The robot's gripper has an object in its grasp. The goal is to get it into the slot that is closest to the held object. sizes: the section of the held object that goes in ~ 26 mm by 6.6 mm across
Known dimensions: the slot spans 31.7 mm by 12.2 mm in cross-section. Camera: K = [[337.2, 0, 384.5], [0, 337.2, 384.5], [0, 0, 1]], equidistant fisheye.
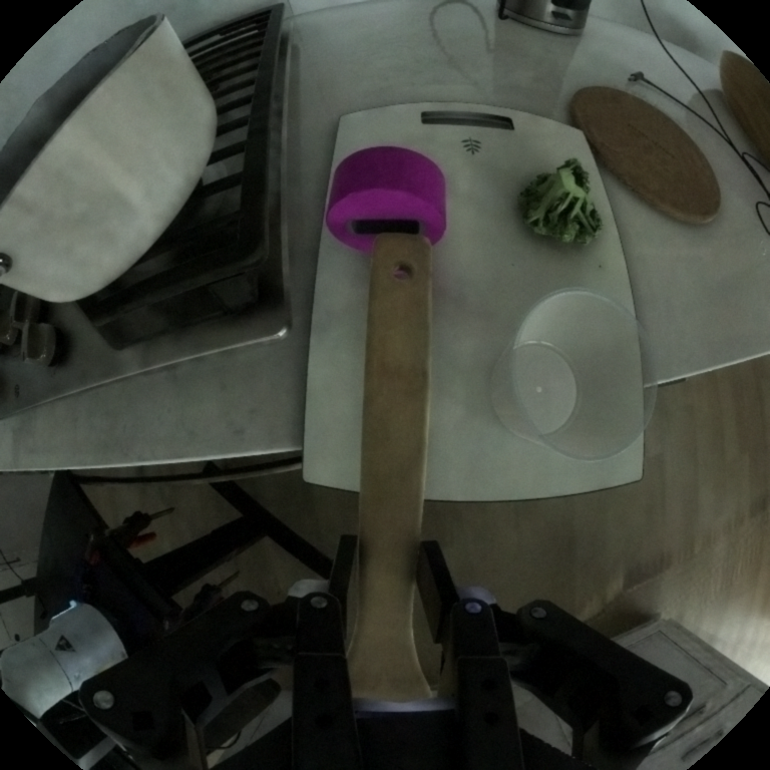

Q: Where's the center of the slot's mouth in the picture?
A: (385, 227)
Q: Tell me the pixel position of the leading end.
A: (402, 235)
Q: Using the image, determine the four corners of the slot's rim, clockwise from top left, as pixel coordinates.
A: (349, 220), (419, 220), (419, 234), (354, 234)
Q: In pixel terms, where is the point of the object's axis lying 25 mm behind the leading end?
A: (400, 285)
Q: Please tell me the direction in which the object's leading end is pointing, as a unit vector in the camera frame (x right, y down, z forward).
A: [0.05, -0.99, 0.13]
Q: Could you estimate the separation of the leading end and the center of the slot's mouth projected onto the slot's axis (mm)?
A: 6.5 mm
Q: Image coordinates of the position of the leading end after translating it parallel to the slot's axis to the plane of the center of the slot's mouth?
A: (403, 223)
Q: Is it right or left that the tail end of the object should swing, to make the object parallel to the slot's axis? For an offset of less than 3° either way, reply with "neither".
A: neither
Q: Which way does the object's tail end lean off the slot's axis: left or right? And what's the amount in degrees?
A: right, 1.0°
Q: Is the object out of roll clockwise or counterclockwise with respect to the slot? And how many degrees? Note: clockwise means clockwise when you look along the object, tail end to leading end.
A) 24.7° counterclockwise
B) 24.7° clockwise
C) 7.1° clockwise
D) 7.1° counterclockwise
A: C
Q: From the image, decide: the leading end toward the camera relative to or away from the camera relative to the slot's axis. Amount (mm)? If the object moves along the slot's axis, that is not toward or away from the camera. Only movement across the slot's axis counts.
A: toward, 4.1 mm
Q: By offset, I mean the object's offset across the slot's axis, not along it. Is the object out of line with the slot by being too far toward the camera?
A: Yes
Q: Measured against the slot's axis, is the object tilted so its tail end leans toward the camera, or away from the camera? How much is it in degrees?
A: toward, 0.4°
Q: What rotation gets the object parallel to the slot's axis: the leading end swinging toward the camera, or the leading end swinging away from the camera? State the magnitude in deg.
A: toward, 0.4°
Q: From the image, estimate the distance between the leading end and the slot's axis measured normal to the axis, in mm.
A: 9.0 mm
